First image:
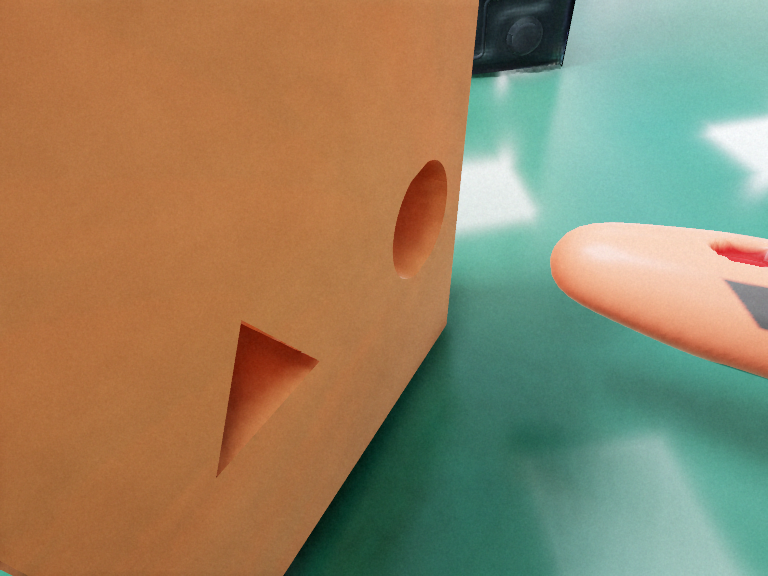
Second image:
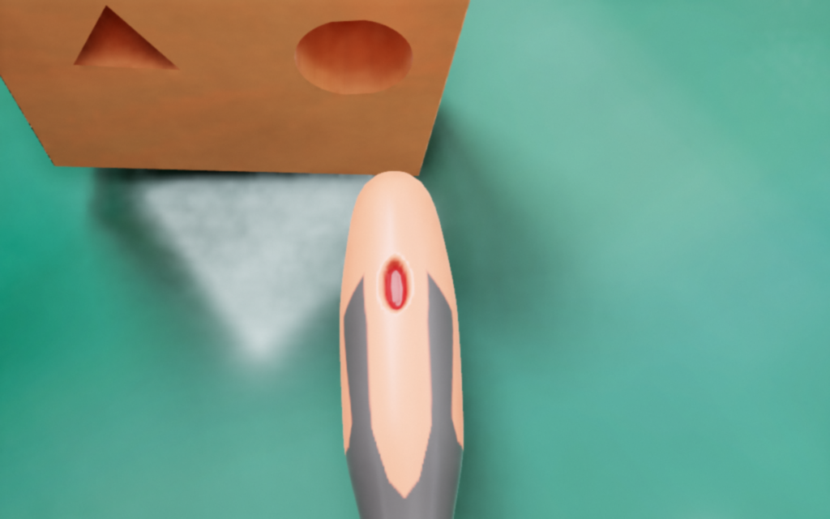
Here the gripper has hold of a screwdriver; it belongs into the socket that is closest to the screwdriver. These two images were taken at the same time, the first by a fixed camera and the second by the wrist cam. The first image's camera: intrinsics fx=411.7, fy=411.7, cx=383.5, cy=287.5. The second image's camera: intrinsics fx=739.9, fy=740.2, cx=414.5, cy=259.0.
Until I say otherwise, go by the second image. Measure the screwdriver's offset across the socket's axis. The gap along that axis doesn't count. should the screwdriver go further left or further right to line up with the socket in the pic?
further left
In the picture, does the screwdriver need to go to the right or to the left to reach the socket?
It needs to go to the left.
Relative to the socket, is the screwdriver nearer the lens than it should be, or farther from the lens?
Farther
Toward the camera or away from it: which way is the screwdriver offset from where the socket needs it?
Away
